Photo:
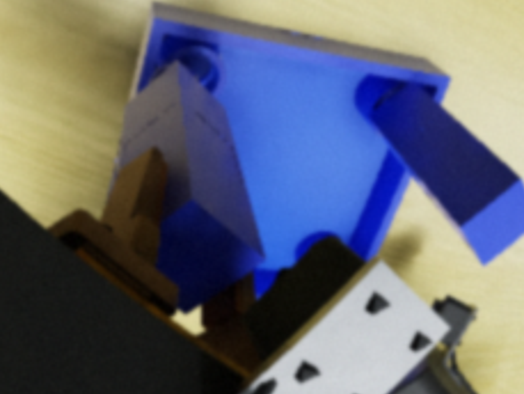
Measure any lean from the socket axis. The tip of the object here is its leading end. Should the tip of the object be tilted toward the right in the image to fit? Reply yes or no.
no

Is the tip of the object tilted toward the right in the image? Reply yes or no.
yes

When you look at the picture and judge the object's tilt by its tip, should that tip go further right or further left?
The tip should go further left.

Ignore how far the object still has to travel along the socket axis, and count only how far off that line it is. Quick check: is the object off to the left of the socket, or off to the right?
It's off to the left.

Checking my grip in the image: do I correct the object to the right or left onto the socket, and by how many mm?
Right, 9.7 mm

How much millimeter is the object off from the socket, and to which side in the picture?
9.7 mm to the left

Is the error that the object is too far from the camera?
No
